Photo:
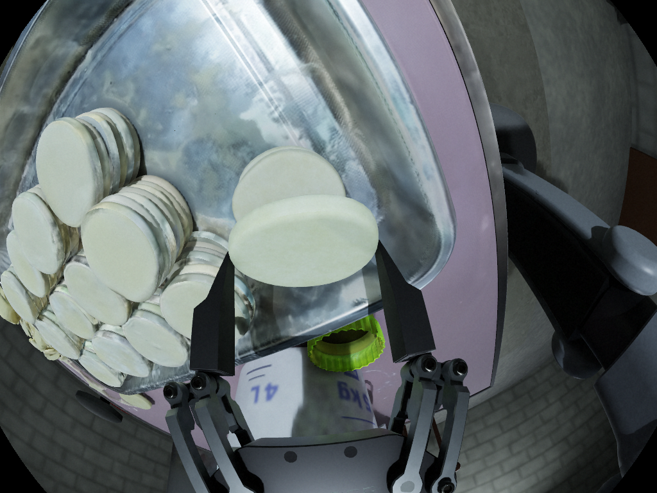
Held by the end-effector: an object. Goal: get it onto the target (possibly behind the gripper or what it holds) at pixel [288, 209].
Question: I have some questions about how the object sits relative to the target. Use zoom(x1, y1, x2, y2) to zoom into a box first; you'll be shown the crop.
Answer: zoom(200, 90, 470, 360)
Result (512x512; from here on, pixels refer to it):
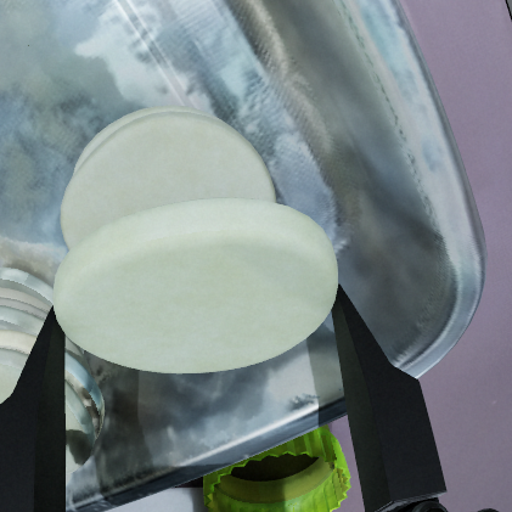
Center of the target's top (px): [167, 226]
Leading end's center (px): [197, 289]
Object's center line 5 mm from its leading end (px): [198, 306]
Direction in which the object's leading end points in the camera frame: [-0.10, -0.86, 0.50]
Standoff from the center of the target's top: 41.1 mm
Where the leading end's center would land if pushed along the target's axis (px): [196, 226]
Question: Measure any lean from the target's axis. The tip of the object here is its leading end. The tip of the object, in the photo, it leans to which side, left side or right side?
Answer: left
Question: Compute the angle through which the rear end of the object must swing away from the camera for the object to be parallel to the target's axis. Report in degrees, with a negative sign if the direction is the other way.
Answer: -28
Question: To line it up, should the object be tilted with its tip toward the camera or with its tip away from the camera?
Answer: Tilt it 28° with its tip away from the camera.
